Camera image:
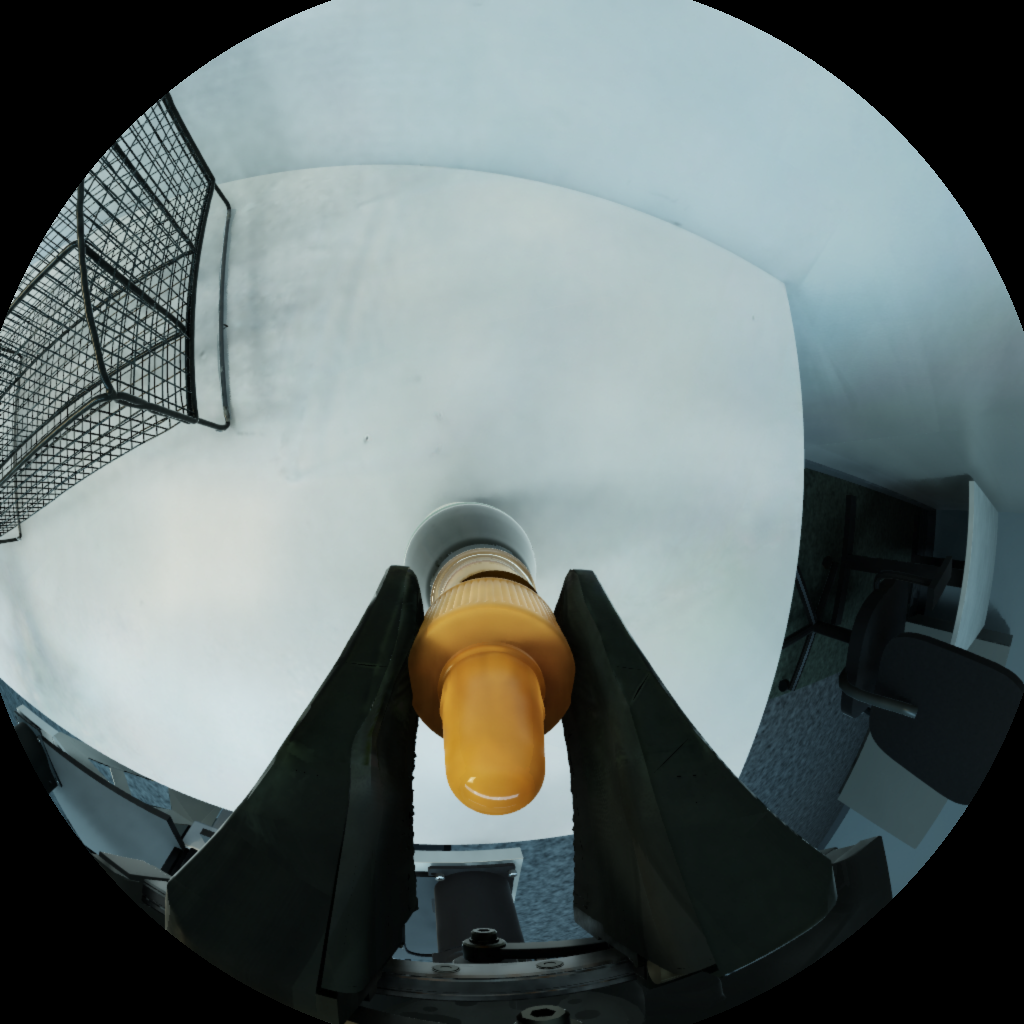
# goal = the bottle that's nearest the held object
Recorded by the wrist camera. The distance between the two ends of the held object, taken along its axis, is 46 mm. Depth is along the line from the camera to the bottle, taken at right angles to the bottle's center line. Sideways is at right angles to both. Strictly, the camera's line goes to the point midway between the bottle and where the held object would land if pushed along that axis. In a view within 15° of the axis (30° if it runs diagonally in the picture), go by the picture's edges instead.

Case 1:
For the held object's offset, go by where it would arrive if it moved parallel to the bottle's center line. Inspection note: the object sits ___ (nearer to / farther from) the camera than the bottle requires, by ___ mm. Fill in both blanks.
Farther from, 1 mm
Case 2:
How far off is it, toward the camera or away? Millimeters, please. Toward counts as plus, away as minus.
-1 mm
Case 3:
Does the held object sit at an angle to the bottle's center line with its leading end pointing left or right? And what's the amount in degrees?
Right, 7°
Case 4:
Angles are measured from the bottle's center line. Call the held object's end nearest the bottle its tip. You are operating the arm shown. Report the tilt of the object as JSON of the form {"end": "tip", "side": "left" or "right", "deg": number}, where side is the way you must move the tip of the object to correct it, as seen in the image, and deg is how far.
{"end": "tip", "side": "left", "deg": 7}
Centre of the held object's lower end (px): (489, 645)
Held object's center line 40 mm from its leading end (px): (495, 764)
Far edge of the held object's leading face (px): (514, 700)
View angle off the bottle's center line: 20°
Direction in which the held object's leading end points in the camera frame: [-0.07, -0.03, 1.00]
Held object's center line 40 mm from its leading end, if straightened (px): (535, 760)
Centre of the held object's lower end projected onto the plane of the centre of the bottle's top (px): (484, 630)
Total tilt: 7°
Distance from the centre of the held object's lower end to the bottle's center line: 3 mm
